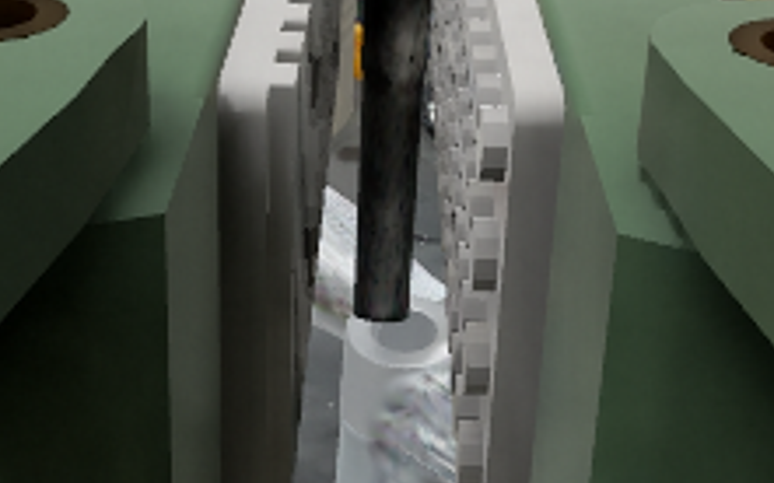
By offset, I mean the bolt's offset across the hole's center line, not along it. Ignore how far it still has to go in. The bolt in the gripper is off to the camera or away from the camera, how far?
To the camera, 2.9 mm.
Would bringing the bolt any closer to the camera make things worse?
Yes
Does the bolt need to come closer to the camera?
No.
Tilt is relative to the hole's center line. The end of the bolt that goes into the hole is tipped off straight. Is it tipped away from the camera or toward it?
toward
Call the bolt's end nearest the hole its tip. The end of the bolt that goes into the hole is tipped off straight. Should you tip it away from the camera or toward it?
away
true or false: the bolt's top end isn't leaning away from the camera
false
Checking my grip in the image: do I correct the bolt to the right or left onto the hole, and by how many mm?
Right, 2.4 mm
